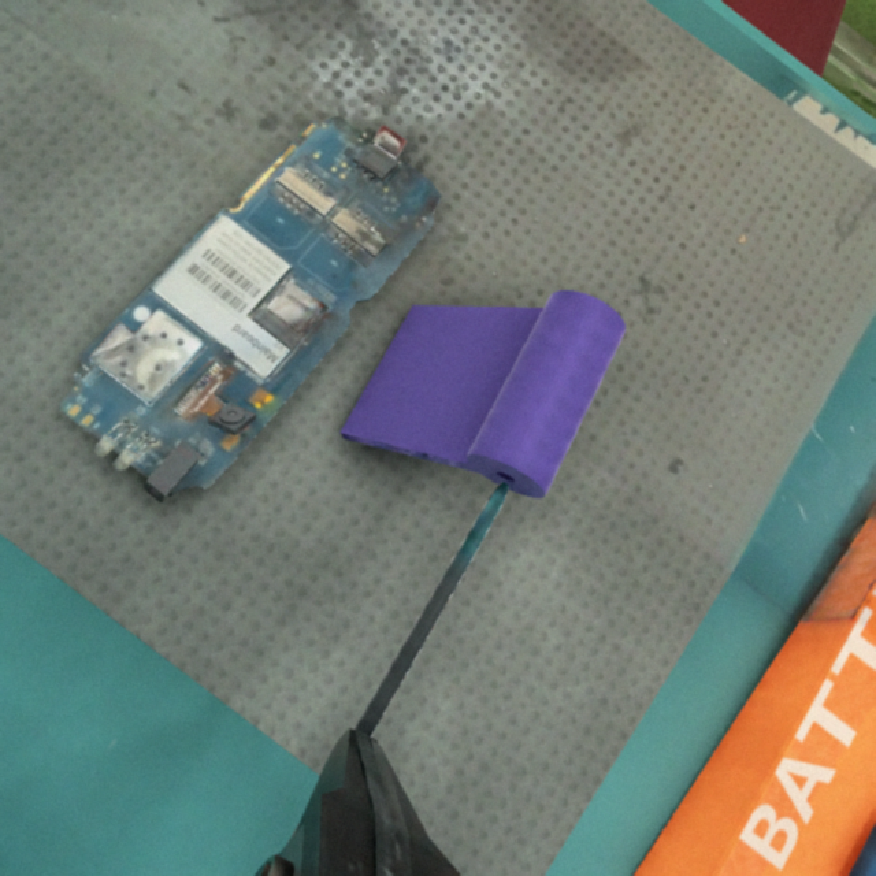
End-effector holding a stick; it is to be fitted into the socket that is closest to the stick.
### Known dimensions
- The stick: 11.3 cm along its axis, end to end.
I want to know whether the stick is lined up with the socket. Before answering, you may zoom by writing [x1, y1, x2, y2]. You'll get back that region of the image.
[400, 410, 600, 610]
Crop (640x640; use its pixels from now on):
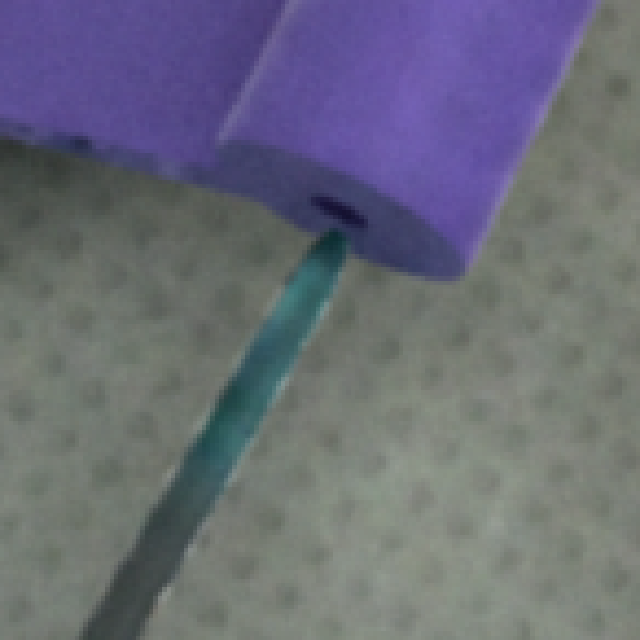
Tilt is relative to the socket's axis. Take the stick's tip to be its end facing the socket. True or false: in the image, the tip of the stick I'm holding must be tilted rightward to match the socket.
False
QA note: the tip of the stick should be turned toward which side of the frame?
Left
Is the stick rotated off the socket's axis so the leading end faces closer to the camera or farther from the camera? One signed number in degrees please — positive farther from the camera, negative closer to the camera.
+5
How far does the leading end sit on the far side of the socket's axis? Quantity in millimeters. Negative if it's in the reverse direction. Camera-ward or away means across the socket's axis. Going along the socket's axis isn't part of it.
+4
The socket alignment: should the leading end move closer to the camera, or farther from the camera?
Closer
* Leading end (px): [338, 235]
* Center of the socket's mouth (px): [339, 211]
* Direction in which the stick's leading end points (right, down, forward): [0.50, -0.80, 0.33]
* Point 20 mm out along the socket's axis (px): [209, 469]
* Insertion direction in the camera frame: [0.46, -0.85, 0.26]
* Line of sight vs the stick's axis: 71 degrees
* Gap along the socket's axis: 1 mm
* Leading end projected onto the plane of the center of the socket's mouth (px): [342, 228]
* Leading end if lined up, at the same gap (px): [335, 219]
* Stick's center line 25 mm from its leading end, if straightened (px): [178, 555]
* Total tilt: 5 degrees
